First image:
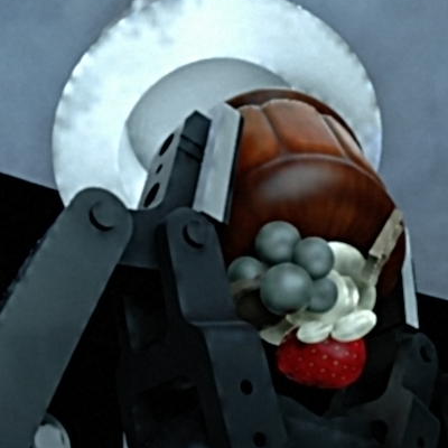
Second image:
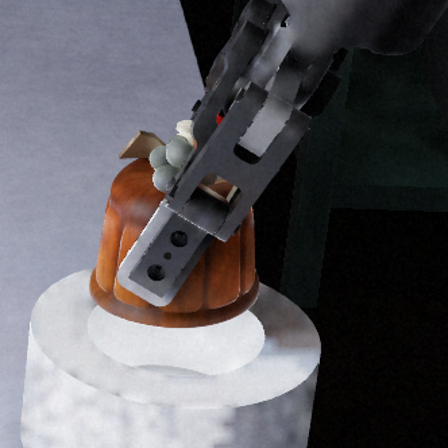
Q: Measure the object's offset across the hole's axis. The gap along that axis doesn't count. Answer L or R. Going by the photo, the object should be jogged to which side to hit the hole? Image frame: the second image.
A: R

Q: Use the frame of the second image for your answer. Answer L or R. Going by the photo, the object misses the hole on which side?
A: L

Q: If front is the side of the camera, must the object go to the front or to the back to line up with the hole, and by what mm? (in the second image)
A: To the front, 15 mm.

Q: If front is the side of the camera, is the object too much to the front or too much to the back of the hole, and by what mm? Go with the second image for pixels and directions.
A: Too much to the back, 15 mm.

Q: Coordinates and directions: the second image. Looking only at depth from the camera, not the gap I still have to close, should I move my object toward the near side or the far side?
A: Toward the near side.

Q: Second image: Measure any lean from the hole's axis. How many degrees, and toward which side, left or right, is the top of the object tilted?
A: 4 degrees, left

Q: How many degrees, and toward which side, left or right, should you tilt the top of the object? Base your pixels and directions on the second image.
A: 4 degrees, right

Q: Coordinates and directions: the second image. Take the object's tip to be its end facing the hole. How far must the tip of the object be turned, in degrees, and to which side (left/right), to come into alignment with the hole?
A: 4 degrees, left
